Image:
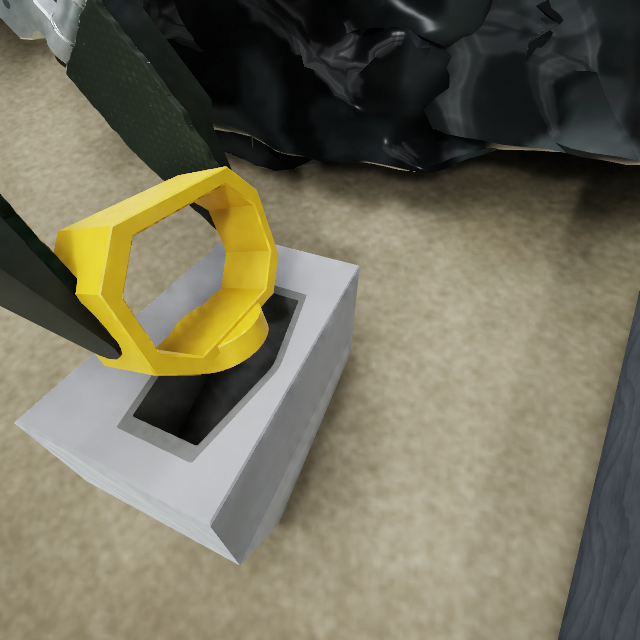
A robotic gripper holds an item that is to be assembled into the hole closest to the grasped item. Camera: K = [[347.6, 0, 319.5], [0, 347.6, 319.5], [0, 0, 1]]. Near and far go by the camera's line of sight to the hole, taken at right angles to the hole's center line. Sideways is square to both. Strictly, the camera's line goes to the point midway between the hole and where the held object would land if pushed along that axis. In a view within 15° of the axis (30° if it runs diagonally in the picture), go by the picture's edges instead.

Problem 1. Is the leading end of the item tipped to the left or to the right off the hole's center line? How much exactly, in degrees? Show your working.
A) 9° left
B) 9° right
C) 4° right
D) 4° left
Leading end at [225, 341]
30 mm back along its center line: [171, 236]
If it were straight, that would be at [198, 244]
The difference has a component of 24.4 px to the left
At about 5.0 px/mm, that's 24.4 / 5.0 = 4.9 mm
Its back end leans asin(4.9 / 30) = 9° that way, so its leading end points to the right
Final answer: B
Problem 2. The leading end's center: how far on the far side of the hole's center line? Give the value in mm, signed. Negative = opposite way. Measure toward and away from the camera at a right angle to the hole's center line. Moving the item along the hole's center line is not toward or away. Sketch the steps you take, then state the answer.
Leading end at [225, 341], hole at [227, 349]
Gap along the axis ≈ 3.6 mm
Pushed straight in, it lands at [227, 350]
Its miss has a component of 0.9 px nearer to the camera
Scale that way ≈ 2.73 px/mm
Offset = 0.9 / 2.73 = 0.3 mm
Final answer: -0.3
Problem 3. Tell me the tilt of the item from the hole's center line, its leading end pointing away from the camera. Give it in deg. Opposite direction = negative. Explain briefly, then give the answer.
If it were straight, the item would be seen about 43° from end-on
It's seen about 58° from end-on
Its back end leans 58 - 43 = 15° further from the camera, so its leading end points nearer to the camera
Final answer: -15
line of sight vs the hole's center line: 42°
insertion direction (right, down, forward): [-0.01, 0.70, 0.71]
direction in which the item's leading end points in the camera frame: [0.24, 0.80, 0.56]
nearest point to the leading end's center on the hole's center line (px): [225, 340]
